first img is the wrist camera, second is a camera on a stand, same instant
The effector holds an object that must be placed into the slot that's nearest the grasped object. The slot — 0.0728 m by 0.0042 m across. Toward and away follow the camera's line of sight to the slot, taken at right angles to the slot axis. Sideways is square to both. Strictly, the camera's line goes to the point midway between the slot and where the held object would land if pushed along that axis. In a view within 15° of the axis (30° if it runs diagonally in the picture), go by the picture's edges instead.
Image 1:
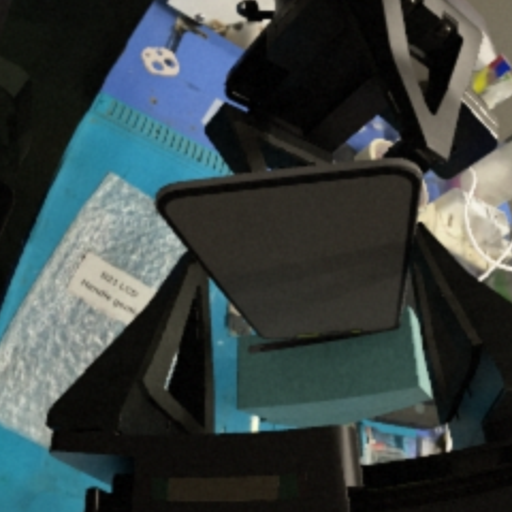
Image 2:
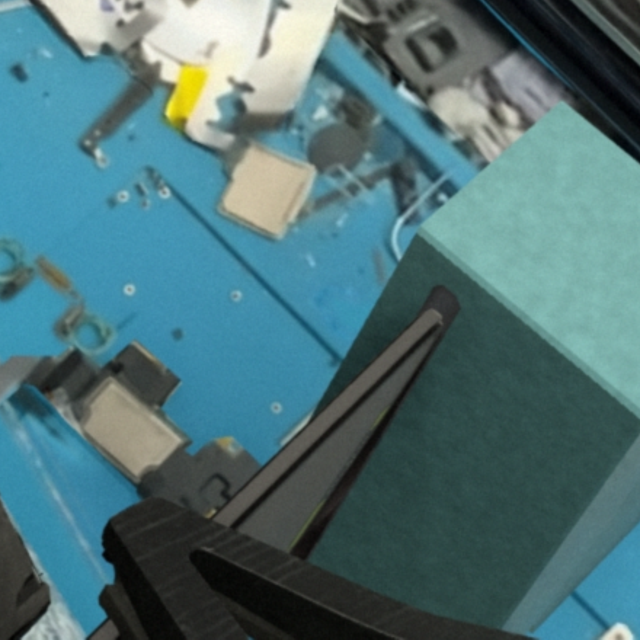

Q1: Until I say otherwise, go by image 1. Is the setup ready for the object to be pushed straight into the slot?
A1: Not yet. Swing the object's back end 15 degrees left and 3 degrees up in the image, pivoting on its leading end. Shift the object 8.1 mm left. Then guide it straight in.
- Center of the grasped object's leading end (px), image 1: (329, 333)
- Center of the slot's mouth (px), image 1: (320, 338)
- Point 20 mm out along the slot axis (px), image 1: (306, 327)
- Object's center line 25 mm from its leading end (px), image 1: (325, 319)
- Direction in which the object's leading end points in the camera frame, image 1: [0.12, 0.52, 0.84]
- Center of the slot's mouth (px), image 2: (351, 457)
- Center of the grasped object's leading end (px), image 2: (342, 458)
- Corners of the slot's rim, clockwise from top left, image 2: (422, 312), (444, 330), (287, 588), (268, 572)
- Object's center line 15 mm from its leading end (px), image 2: (299, 501)
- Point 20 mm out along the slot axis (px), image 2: (276, 529)
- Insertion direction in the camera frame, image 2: [0.56, -0.50, 0.66]
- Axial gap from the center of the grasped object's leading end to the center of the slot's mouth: 7.9 mm
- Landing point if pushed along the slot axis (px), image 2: (371, 431)
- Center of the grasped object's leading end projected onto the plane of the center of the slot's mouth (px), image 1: (334, 337)

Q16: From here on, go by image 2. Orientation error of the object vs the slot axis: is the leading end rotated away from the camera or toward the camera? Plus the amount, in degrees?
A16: 15 degrees away

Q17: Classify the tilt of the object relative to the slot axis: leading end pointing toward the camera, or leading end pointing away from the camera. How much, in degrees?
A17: 15 degrees away

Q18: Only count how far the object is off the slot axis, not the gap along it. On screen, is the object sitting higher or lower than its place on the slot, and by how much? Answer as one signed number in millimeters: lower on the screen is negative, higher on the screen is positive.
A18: +0.9 mm
